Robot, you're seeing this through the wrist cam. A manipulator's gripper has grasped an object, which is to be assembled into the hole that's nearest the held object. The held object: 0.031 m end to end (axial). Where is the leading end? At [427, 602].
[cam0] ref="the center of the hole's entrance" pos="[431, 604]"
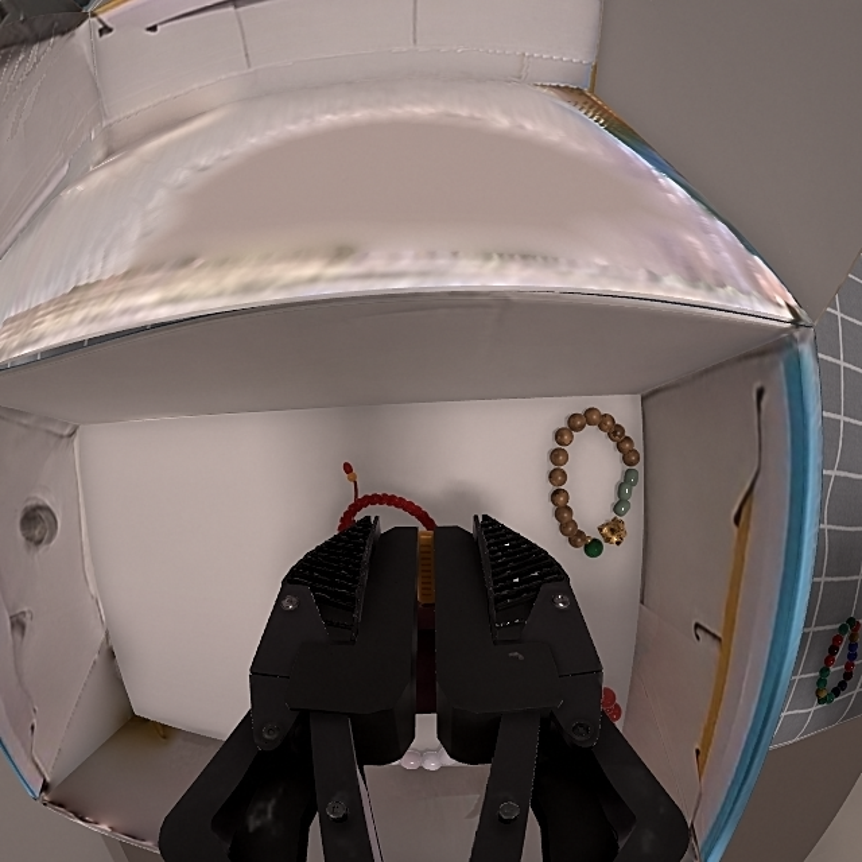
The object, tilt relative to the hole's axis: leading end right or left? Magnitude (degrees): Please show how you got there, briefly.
Leading end at [427, 602]
30 mm back along its center line: [425, 532]
If it were straight, that would be at [419, 528]
The difference has a component of 5.9 px right
At about 2.69 px/mm, that's 5.9 / 2.69 = 2.2 mm
Its back end leans asin(2.2 / 30) = 4° that way, so its leading end points left
Answer: left, 4 degrees
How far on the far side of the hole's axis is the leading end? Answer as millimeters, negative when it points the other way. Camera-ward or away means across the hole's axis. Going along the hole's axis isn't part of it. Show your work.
Leading end at [427, 602], hole at [431, 604]
Gap along the axis ≈ 0.6 mm
Pushed straight in, it lands at [427, 603]
Its miss has a component of 1.6 px farther from the camera
Scale that way ≈ 0.84 px/mm
Offset = 1.6 / 0.84 = 1.9 mm
Answer: 1.9
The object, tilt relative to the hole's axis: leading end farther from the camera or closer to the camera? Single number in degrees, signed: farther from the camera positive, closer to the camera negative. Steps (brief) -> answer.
If it were straight, the object would be seen about 71° from end-on
It's seen about 58° from end-on
Its back end leans 71 - 58 = 13° closer to the camera, so its leading end points farther from the camera
Answer: 13
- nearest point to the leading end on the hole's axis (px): [431, 603]
